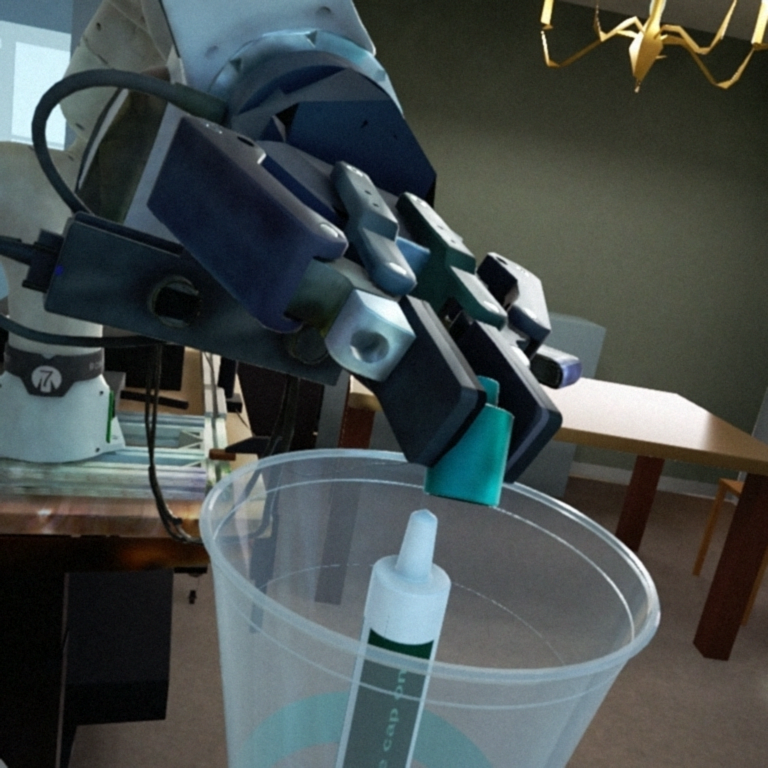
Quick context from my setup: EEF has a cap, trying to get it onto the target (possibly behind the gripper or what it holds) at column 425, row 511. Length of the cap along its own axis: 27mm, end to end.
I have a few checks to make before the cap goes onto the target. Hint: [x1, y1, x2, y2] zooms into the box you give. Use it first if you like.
[360, 410, 530, 580]
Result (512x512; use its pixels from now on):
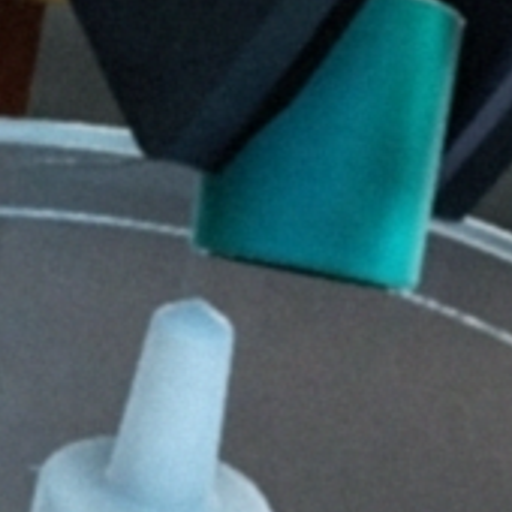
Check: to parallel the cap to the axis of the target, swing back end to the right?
yes
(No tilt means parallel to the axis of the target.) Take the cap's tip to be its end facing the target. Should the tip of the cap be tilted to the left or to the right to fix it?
The tip should be tilted to the left.
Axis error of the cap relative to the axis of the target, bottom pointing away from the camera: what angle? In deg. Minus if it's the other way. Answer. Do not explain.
-23
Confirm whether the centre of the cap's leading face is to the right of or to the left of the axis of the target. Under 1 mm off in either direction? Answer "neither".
right
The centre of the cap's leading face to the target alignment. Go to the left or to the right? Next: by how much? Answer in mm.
left, 7 mm
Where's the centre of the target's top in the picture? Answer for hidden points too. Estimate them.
[196, 305]
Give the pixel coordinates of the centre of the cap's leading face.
[300, 272]
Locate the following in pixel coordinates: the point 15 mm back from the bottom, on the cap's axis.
[331, 70]
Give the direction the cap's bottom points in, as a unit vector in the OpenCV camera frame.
[-0.17, 0.97, -0.18]
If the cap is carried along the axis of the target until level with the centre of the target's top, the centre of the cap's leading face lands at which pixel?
[288, 326]
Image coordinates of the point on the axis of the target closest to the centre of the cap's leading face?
[208, 251]
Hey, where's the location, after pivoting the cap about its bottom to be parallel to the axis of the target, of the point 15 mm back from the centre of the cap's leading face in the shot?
[343, 79]
